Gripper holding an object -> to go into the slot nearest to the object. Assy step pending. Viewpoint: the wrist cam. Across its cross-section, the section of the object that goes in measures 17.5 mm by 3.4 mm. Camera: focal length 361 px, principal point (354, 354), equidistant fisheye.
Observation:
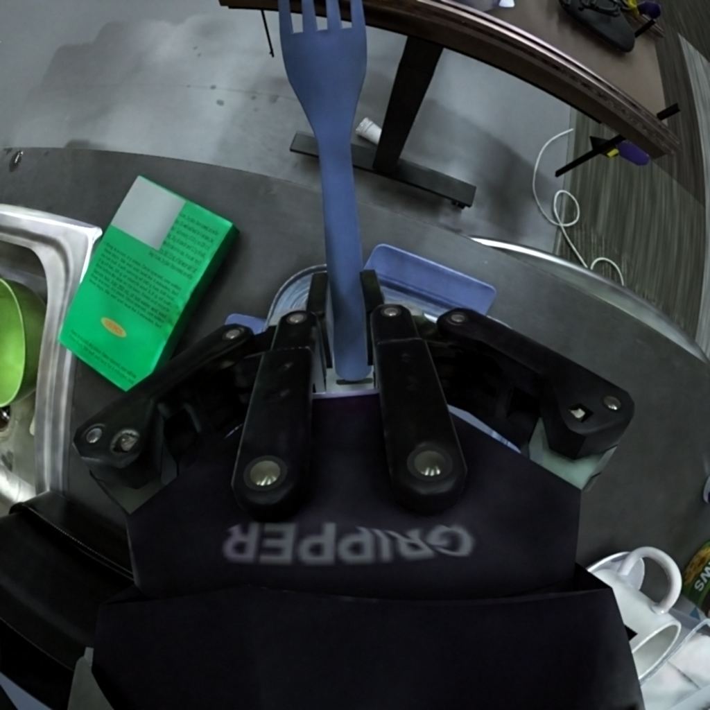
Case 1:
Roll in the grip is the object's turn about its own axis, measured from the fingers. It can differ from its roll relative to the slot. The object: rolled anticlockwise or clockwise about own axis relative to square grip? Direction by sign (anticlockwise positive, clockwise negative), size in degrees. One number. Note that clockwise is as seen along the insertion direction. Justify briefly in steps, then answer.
Across its leading end, its midline runs from (344, 380) to (365, 378)
Square in the fingers, that would run from (344, 380) to (365, 378)
So it's rolled about 0°
So: 0
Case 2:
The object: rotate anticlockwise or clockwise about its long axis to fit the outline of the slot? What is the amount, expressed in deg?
Anticlockwise, 1°
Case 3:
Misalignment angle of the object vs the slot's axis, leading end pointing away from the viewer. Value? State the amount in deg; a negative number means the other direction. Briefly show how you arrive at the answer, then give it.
Leading end at (354, 379)
50 mm back along its center line: (345, 287)
If it were straight, that would be at (352, 287)
The difference has a component of 0.9 px away from the viewer
At about 1.18 px/mm, that's 0.9 / 1.18 = 0.8 mm
Its back end leans asin(0.8 / 50) = 1° that way, so its leading end points toward the viewer
So: -1
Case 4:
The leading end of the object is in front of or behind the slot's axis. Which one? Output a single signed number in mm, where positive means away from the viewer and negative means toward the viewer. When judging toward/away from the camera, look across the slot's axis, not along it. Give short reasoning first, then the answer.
Leading end at (354, 379), slot at (354, 381)
Gap along the axis ≈ 2.6 mm
Pushed straight in, it lands at (354, 383)
Its miss has a component of 2.2 px toward the viewer
Scale that way ≈ 1.4 px/mm
Offset = 2.2 / 1.4 = 1.6 mm
So: -1.6
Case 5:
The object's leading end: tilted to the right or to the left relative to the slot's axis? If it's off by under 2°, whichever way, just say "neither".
Right
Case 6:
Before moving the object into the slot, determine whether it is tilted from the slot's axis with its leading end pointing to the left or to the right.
Right
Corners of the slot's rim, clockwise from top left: (336, 379), (372, 377), (373, 383), (336, 385)
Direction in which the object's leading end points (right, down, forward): [0.07, 0.78, 0.62]
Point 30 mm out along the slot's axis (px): (353, 331)
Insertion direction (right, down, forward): [0.02, 0.78, 0.63]
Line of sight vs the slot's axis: 47°
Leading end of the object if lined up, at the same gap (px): (354, 377)
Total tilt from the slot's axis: 3°
